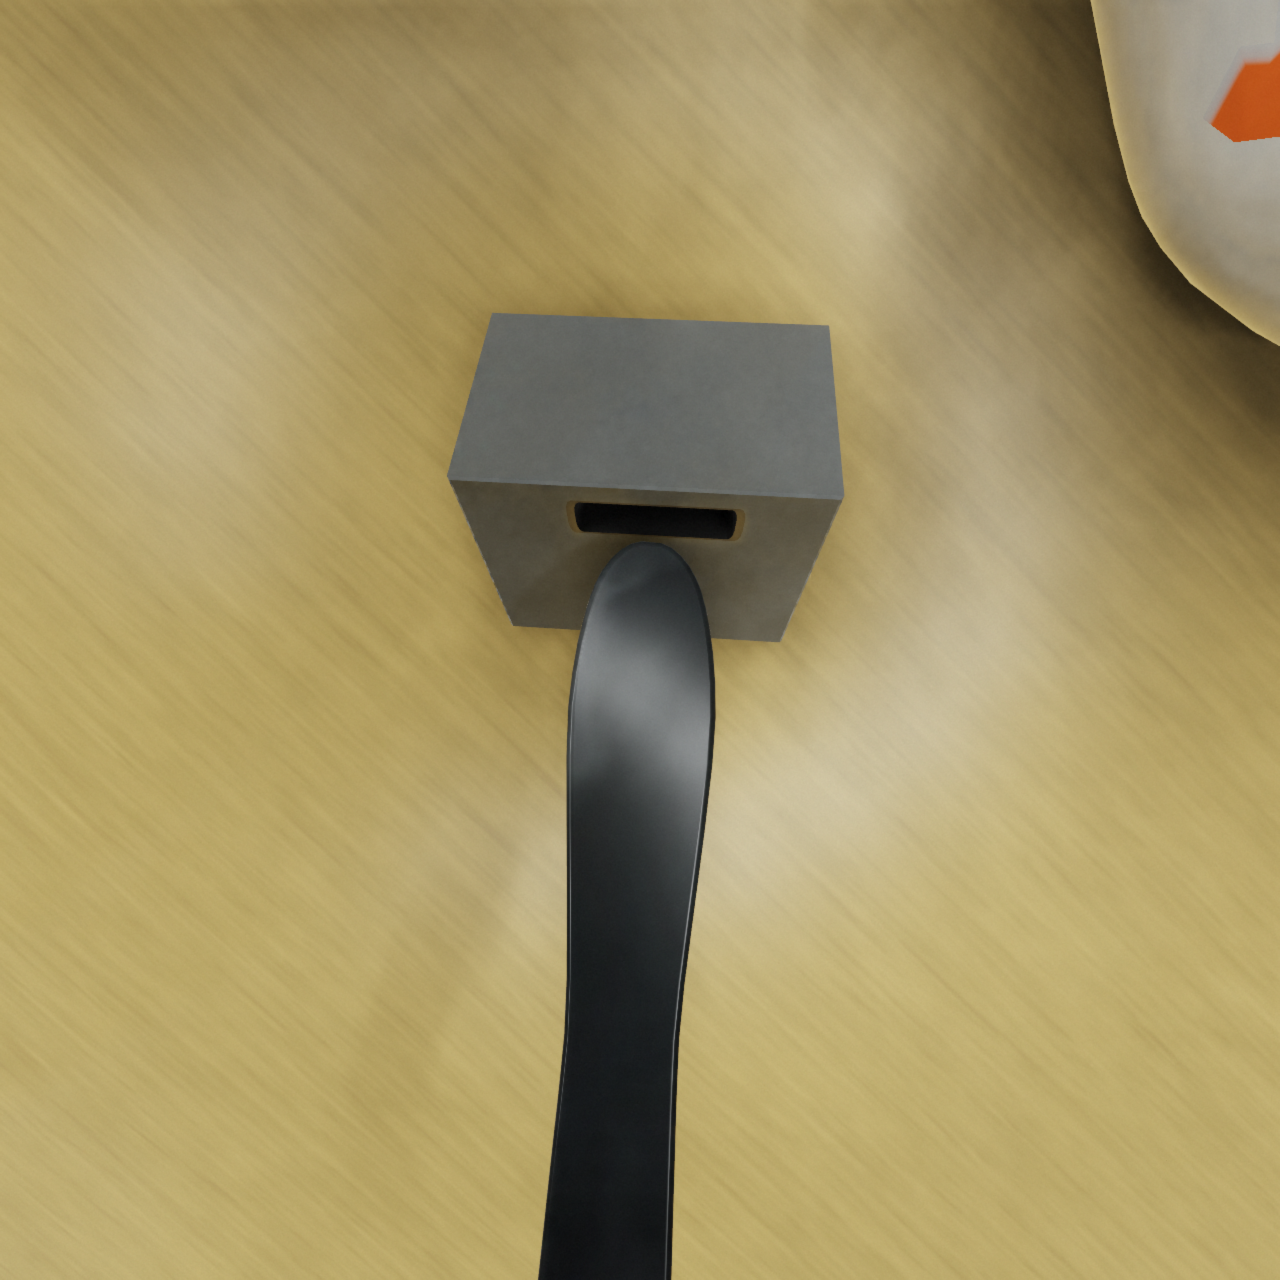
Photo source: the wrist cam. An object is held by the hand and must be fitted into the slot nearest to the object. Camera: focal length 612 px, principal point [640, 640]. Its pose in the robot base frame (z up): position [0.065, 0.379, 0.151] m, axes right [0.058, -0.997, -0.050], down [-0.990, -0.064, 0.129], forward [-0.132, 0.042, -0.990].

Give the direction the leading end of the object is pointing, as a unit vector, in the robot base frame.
[0.91, 0.01, -0.41]
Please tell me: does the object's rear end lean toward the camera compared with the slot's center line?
No
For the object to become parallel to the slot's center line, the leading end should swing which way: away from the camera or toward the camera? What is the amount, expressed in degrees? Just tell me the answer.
Away, 9°
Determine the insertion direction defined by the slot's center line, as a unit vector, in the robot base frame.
[0.83, 0.00, -0.56]
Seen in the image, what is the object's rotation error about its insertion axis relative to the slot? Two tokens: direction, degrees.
clockwise 7
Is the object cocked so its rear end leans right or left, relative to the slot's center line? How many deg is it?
Right, 1°
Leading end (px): [651, 543]
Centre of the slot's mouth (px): [654, 521]
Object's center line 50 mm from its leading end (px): [628, 911]
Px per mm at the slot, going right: 6.6
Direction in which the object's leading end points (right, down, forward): [0.06, -0.95, 0.29]
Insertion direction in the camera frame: [0.08, -0.89, 0.44]
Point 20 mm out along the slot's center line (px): [645, 639]
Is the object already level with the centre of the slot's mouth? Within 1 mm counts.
No
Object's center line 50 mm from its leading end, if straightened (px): [620, 913]
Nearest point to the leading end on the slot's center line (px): [653, 545]
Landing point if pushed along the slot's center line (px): [653, 519]
